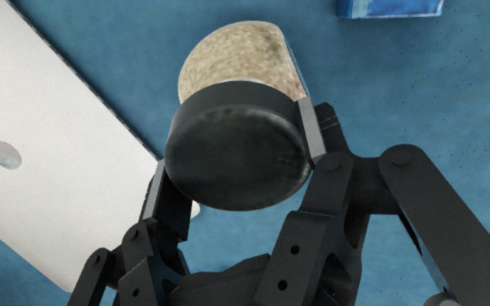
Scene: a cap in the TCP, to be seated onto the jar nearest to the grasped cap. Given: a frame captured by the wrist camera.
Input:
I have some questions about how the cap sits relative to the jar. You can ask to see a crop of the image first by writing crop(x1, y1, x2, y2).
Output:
crop(130, 30, 370, 270)
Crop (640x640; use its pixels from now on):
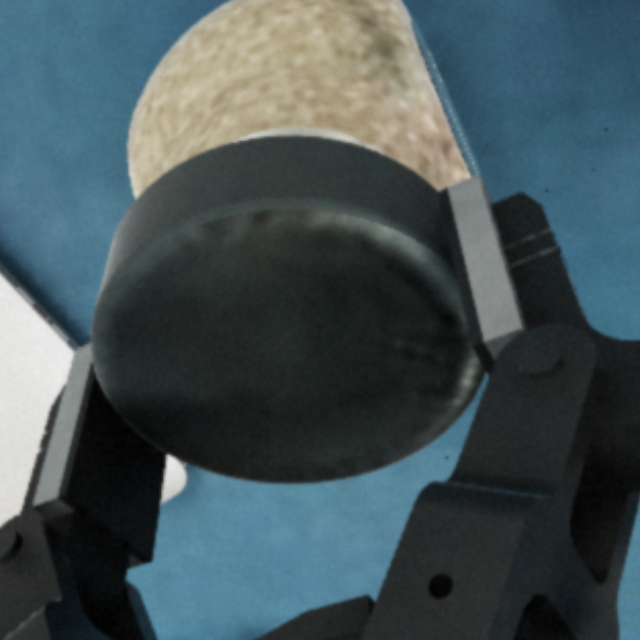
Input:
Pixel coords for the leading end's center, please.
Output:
x=291, y=294
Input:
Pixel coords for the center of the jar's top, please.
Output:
x=301, y=265
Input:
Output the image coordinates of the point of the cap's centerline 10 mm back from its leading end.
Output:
x=291, y=332
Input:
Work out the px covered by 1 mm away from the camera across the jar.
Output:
4.7
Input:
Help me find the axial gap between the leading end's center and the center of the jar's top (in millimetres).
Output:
13.5
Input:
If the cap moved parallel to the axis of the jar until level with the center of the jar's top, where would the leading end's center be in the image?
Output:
x=300, y=267
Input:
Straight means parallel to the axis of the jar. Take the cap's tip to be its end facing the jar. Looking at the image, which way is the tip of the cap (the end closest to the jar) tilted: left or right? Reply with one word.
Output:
left
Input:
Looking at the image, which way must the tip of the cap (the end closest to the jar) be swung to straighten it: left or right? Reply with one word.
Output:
right
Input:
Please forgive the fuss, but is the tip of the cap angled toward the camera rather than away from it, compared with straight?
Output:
Yes
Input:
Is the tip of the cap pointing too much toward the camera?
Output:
Yes
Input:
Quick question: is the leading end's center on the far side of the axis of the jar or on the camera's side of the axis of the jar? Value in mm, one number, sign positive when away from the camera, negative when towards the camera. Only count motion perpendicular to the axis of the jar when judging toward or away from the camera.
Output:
0.3
